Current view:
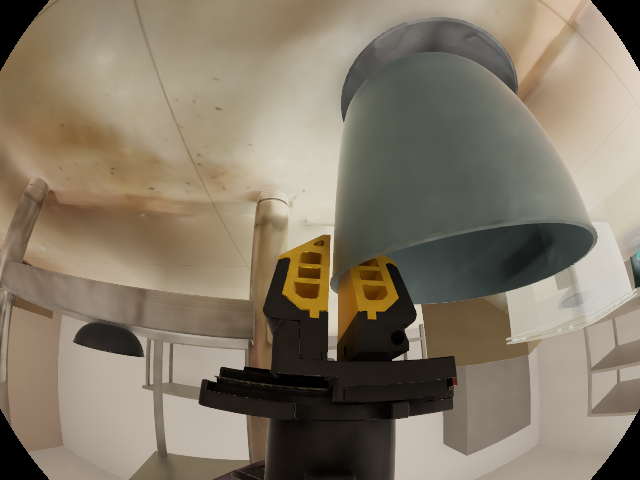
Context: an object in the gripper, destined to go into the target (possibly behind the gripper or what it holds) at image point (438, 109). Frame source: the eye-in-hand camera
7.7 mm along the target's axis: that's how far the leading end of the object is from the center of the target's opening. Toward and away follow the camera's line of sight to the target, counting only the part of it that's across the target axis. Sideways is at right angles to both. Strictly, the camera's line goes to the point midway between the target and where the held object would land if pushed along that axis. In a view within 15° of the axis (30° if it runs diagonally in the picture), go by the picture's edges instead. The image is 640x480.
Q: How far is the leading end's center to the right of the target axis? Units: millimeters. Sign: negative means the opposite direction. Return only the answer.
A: -15.1
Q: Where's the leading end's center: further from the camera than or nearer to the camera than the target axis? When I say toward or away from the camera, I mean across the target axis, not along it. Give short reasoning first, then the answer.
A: Leading end at [429, 125], target at [438, 109]
Gap along the axis ≈ 7.7 mm
Pushed straight in, it lands at [426, 120]
Its miss has a component of 4.9 px further from the camera
Scale that way ≈ 0.8 px/mm
Offset = 4.9 / 0.8 = 6.1 mm
=> further
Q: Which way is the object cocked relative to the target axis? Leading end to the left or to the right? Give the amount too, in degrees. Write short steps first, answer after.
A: Leading end at [429, 125]
50 mm back along its center line: [442, 166]
If it were straight, that would be at [447, 165]
The difference has a component of 5.2 px to the left
At about 1.19 px/mm, that's 5.2 / 1.19 = 4.4 mm
Its rear end leans asin(4.4 / 50) = 5° that way, so its leading end points to the right
=> 5 degrees right
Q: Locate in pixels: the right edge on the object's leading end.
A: [502, 97]
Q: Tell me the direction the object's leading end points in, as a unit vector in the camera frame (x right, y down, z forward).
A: [0.03, -0.92, 0.39]
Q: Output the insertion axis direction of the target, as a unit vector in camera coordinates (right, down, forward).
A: [-0.04, -0.90, 0.43]
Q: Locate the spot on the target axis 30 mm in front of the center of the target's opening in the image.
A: [450, 129]
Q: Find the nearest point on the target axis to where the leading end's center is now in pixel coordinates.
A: [441, 114]
